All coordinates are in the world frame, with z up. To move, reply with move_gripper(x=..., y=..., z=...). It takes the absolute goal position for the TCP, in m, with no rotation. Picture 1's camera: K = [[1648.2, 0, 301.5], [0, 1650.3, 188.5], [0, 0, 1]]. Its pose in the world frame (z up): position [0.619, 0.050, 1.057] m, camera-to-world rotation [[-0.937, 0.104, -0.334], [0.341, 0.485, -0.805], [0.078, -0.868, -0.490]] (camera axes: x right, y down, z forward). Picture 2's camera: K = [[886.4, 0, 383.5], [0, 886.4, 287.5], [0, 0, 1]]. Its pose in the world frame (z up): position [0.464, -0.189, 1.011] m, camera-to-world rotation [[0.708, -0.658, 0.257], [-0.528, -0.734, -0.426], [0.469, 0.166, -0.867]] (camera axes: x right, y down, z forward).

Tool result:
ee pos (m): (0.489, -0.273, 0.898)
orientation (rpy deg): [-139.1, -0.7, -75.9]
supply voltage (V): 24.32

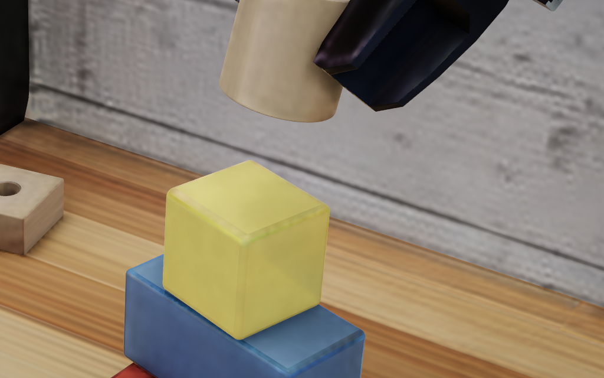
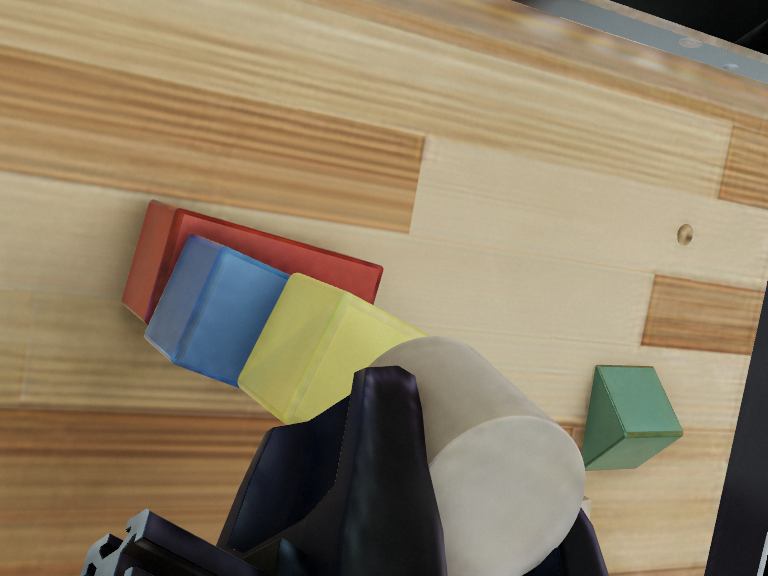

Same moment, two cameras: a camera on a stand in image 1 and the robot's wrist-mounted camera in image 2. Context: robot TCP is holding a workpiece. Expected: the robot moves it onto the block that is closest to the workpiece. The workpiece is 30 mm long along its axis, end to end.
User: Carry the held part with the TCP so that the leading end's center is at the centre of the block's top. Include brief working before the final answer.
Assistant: Now at (0.489, -0.273, 0.898)
Move by (0.003, -0.007, -0.030)
x: 0.489 + 0.003 = 0.492
y: -0.273 - 0.007 = -0.280
z: 0.898 - 0.030 = 0.868
=> move_gripper(x=0.492, y=-0.280, z=0.868)
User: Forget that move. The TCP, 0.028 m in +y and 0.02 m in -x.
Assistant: move_gripper(x=0.469, y=-0.245, z=0.898)
